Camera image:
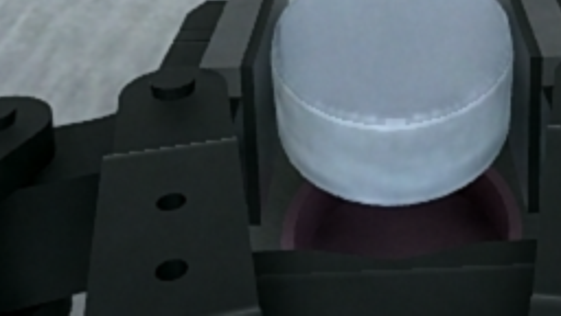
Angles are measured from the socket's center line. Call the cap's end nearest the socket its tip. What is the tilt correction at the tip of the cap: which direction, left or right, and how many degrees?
Right, 1.6°
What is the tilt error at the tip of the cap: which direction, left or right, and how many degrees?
Left, 1.6°
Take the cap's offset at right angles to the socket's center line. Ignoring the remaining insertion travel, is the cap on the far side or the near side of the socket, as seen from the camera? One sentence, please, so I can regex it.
It is on the near side.
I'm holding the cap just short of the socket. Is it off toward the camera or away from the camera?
It's off toward the camera.
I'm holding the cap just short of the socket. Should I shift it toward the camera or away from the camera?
I should shift it away from the camera.
